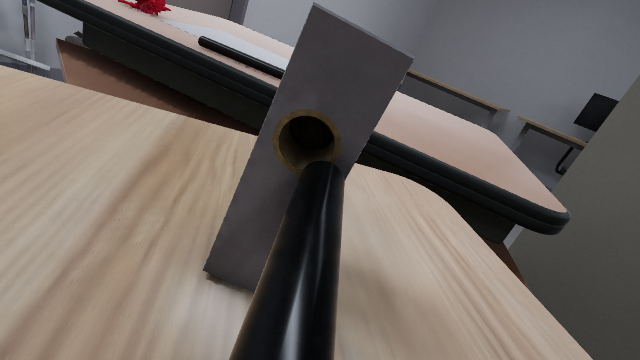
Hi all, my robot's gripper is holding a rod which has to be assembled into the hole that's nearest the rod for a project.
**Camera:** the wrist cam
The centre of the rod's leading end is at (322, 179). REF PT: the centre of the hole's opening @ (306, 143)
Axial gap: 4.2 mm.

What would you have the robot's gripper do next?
Shift the rod 6.4 mm to the left and 6.6 mm nearer to the camera. Then slide it straight in.
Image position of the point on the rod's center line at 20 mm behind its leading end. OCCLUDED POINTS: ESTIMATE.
(313, 221)
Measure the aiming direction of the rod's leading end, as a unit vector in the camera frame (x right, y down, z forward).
[0.10, -0.41, 0.91]
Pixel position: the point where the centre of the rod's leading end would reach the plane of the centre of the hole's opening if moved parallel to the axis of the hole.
(323, 173)
